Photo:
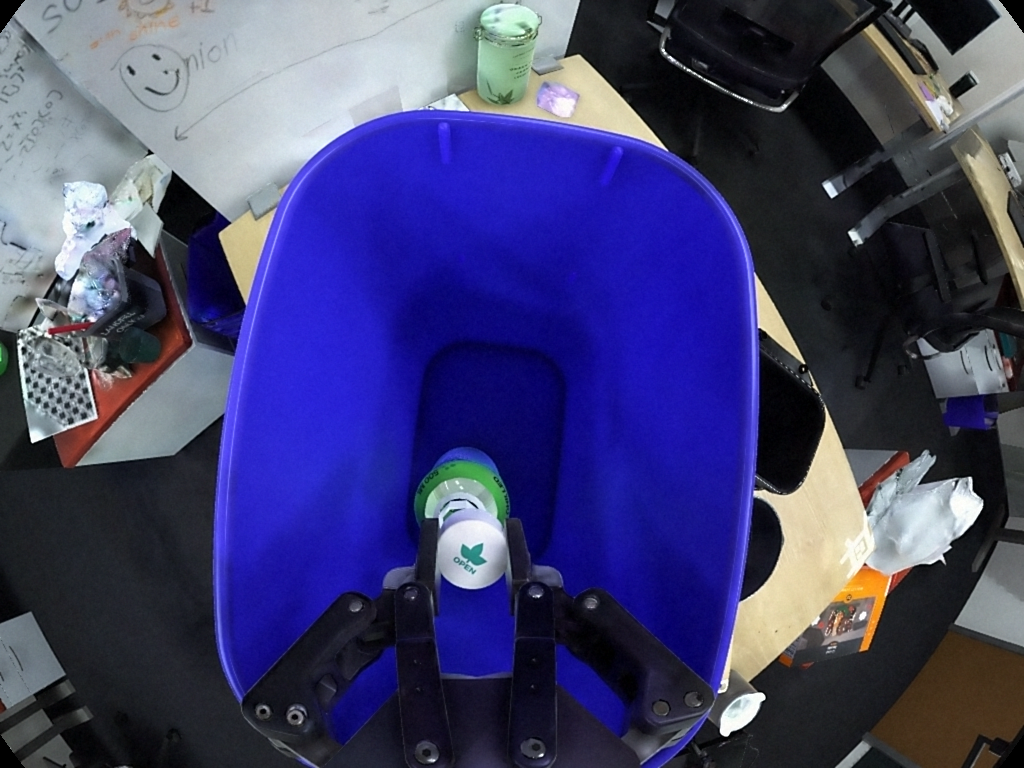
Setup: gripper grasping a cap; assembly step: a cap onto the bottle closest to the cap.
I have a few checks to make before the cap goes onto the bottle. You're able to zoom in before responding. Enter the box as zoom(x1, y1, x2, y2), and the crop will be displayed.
zoom(430, 470, 550, 590)
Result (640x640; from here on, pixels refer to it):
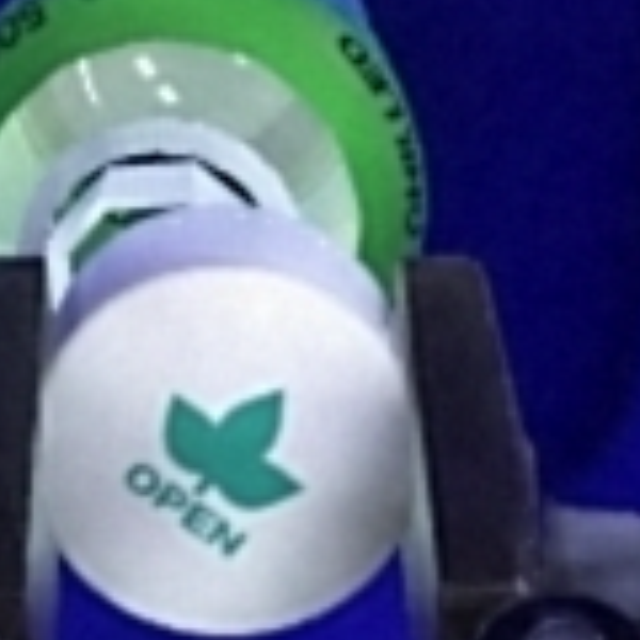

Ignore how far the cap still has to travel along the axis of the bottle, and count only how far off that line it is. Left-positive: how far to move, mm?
7.2 mm

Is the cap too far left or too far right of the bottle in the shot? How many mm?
Right, 7.2 mm

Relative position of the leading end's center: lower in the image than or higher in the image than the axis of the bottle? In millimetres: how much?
higher, 5.4 mm

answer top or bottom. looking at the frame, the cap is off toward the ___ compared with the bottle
top

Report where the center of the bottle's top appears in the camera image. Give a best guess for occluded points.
[155, 301]

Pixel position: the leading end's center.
[223, 377]

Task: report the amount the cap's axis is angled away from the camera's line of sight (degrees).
17°

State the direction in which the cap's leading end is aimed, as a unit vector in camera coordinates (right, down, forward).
[-0.10, 0.07, 0.99]

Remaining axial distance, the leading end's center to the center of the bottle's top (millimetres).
Hard to tell from nearly end-on: probably 28 to 52 mm. A side view would help.

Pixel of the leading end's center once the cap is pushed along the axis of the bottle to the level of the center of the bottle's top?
[224, 251]

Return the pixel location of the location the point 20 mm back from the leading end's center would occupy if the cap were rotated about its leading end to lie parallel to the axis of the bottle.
[222, 449]
